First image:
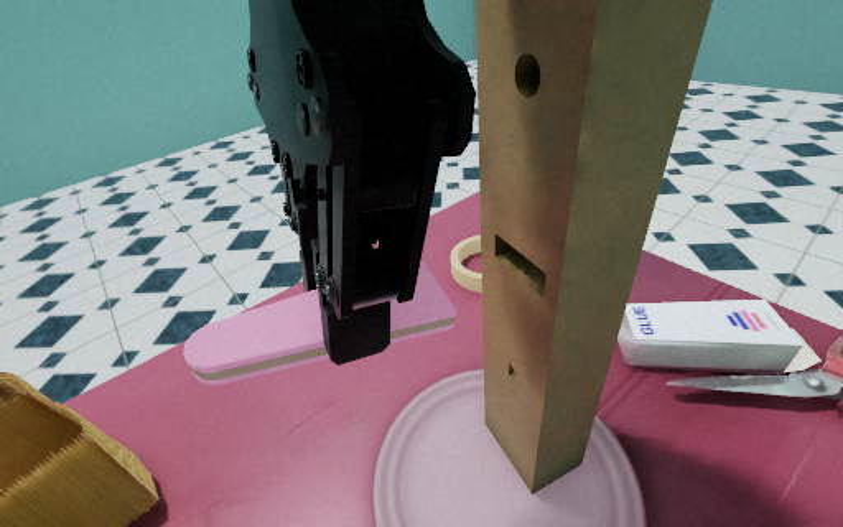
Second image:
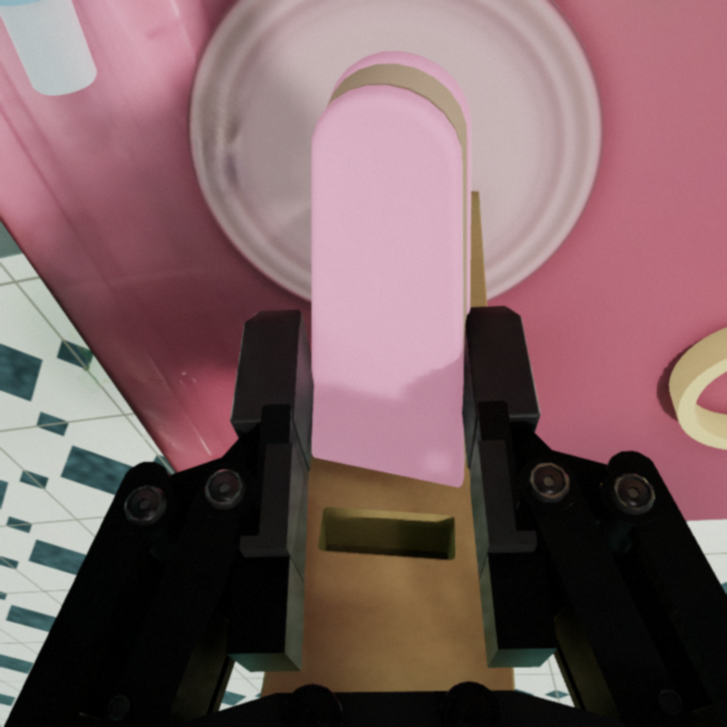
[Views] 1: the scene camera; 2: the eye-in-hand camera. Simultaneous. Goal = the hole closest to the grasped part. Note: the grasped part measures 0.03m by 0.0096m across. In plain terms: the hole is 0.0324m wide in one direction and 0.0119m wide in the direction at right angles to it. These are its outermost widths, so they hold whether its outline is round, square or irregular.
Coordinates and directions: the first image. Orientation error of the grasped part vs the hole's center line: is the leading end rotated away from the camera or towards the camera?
Away
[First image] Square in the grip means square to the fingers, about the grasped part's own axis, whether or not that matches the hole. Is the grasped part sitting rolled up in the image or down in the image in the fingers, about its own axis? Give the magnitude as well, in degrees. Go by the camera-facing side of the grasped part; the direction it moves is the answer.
Down, 14 deg
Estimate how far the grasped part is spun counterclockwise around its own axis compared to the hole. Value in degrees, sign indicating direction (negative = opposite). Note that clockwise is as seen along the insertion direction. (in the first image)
-9
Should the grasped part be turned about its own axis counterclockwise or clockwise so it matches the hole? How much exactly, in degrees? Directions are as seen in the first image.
Counterclockwise, 9 deg
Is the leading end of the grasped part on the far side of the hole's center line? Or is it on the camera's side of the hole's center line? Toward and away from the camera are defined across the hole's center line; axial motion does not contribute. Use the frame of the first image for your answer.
Camera's side
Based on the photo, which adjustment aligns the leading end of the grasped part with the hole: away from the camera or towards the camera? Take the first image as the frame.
Away
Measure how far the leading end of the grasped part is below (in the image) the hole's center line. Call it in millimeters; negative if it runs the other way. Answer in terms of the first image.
-2
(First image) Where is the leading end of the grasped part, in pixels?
(436, 290)
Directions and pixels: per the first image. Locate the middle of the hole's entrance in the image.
(517, 264)
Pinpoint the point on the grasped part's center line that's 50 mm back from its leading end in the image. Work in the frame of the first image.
(296, 329)
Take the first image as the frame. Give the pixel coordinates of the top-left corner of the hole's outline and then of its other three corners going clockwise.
(494, 233), (546, 273), (543, 298), (494, 256)
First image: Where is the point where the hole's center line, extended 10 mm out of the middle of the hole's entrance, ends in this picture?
(496, 272)
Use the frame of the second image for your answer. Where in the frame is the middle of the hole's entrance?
(387, 532)
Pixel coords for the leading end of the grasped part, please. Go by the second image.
(390, 453)
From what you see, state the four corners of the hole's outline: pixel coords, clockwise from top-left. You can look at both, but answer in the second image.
(323, 506), (454, 515), (455, 560), (317, 550)
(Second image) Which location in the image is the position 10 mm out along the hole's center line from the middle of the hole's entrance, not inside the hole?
(388, 510)
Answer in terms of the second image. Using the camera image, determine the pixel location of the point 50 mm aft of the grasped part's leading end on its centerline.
(395, 279)
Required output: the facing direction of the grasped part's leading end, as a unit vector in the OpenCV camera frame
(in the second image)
[0.02, 0.59, 0.81]
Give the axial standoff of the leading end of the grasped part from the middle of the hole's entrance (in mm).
36 mm
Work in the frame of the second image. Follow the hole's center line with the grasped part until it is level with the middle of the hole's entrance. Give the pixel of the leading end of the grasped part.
(386, 544)
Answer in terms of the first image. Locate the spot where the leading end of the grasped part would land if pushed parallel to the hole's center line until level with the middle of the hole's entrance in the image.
(518, 257)
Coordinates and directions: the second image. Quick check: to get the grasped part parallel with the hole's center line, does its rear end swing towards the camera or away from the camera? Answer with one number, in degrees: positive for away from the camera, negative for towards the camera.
+8
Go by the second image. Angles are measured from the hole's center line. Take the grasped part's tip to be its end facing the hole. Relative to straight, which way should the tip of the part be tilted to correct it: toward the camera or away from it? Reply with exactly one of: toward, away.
toward
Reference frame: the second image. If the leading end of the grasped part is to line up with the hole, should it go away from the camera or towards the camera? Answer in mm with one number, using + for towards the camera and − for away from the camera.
-3
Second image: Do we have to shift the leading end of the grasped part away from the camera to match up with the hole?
Yes
